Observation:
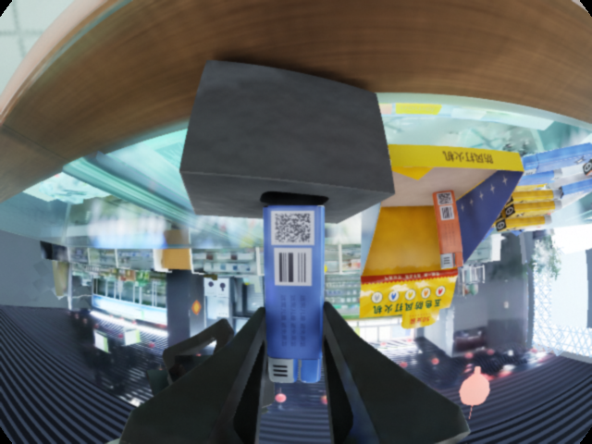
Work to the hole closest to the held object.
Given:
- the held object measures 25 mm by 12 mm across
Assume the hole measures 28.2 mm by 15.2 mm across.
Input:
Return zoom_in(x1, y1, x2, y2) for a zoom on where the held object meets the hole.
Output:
zoom_in(130, 94, 480, 444)
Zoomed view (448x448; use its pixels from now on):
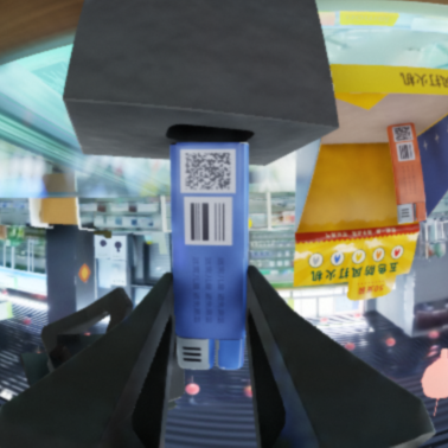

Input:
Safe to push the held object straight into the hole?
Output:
Not yet. Swing the held object's rear end 15° toward the viewer, pivoting on its leading end. Turn it 22° clockwise, as seen from its rear end. Then guide it straight in.

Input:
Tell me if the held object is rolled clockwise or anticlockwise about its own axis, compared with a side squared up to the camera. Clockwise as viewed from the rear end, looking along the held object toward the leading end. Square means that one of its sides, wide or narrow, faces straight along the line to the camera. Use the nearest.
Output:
anticlockwise
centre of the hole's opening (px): (209, 134)
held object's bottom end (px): (209, 143)
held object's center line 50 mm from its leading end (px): (210, 289)
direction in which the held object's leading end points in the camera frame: [-0.01, -1.00, -0.02]
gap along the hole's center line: 2.8 mm
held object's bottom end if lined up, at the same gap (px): (209, 143)
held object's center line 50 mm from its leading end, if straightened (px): (210, 301)
